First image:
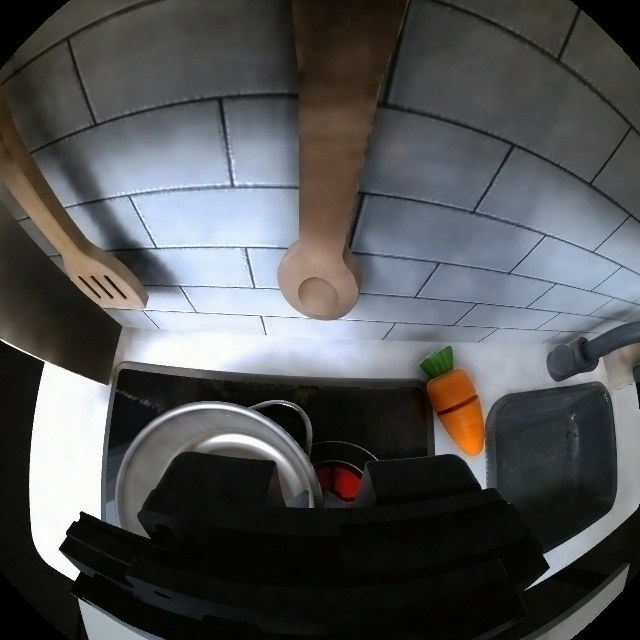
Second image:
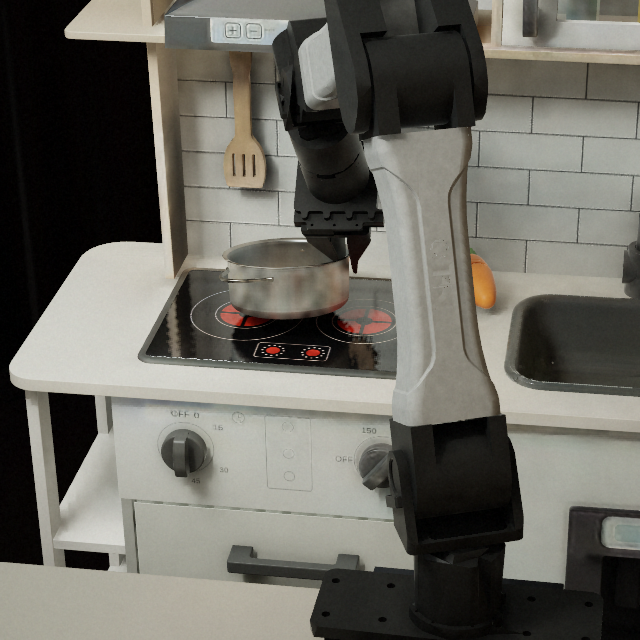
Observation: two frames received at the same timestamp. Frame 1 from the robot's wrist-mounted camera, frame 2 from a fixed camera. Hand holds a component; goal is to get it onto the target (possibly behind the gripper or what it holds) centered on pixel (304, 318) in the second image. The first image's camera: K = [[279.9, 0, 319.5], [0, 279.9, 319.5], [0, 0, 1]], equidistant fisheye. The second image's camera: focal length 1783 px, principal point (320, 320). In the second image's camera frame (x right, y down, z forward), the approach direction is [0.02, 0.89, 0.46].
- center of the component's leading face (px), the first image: (232, 505)
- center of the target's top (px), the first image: (254, 500)
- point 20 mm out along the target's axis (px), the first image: (249, 505)
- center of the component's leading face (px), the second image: (289, 306)
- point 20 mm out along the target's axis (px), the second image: (304, 299)
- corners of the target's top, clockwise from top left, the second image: (189, 269), (454, 284), (433, 374), (143, 355)
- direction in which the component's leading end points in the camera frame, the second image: [0.03, 0.96, 0.27]
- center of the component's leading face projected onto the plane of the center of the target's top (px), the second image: (290, 319)
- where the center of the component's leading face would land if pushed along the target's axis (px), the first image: (236, 502)
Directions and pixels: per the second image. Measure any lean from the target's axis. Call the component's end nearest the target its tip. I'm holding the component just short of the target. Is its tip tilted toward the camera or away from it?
Toward the camera.
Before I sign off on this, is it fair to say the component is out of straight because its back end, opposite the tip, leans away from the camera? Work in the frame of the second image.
Yes
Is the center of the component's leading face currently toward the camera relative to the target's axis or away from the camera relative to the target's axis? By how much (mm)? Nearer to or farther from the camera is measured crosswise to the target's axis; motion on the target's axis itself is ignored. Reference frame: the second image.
toward, 0.6 mm
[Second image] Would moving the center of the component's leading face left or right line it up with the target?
right
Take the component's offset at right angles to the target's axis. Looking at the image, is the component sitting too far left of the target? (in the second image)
Yes
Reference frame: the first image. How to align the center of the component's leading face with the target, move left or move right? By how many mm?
right, 13.3 mm
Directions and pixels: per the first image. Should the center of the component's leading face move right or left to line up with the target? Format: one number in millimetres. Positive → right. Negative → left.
+13.3
